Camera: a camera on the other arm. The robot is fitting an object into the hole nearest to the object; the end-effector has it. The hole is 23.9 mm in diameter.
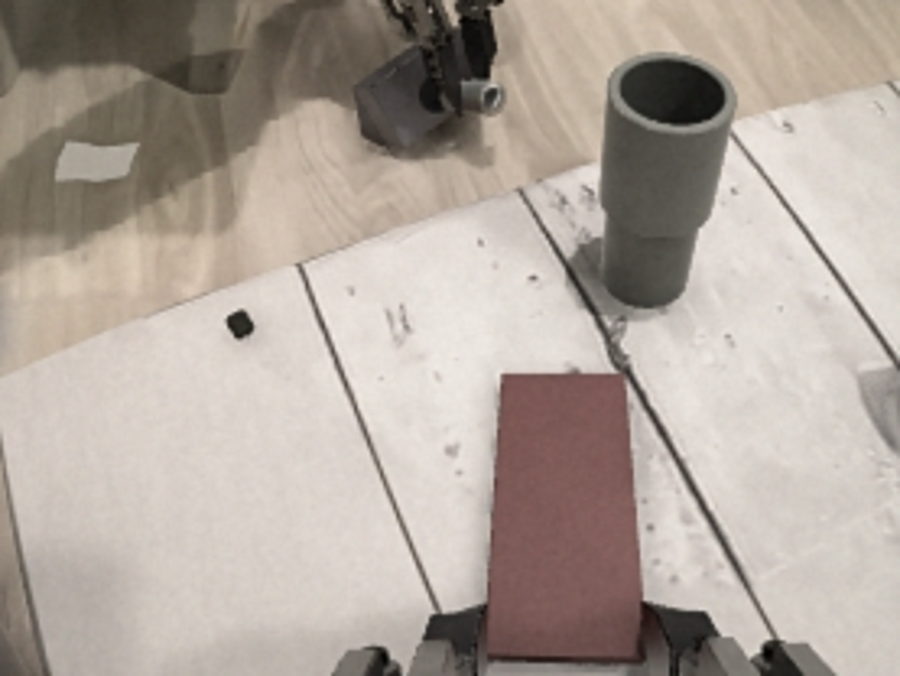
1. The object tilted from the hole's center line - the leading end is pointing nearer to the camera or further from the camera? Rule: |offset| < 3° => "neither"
nearer
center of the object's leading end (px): (452, 95)
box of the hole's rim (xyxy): [421, 77, 452, 111]
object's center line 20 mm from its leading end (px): (471, 96)
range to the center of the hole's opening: 64.2 cm
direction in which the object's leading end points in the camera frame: [-0.72, -0.34, 0.61]
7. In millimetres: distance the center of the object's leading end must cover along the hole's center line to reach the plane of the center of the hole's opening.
Hard to tell at this size: probably 0 to 32 mm. A closer look would help.
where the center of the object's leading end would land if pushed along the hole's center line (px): (441, 93)
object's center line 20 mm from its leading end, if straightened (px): (466, 96)
